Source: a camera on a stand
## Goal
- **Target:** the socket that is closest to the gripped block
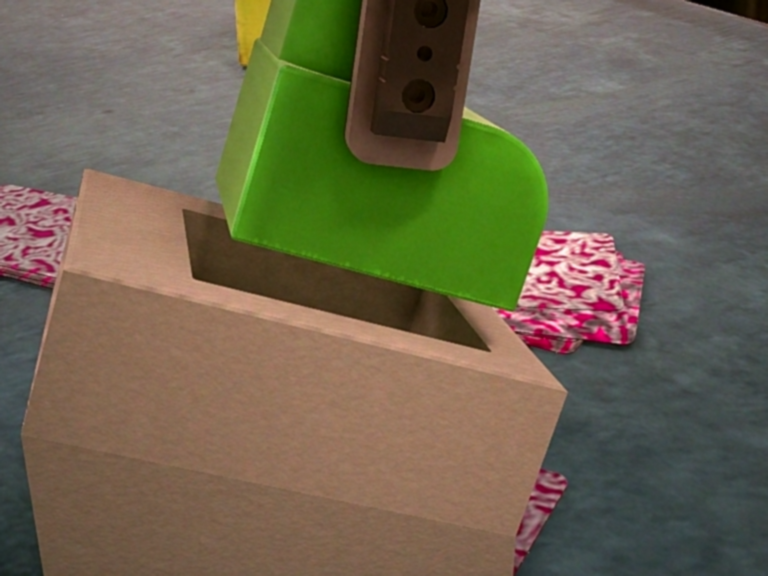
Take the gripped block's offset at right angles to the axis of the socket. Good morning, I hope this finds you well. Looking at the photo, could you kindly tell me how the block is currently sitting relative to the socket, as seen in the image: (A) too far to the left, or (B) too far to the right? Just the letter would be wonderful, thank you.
B
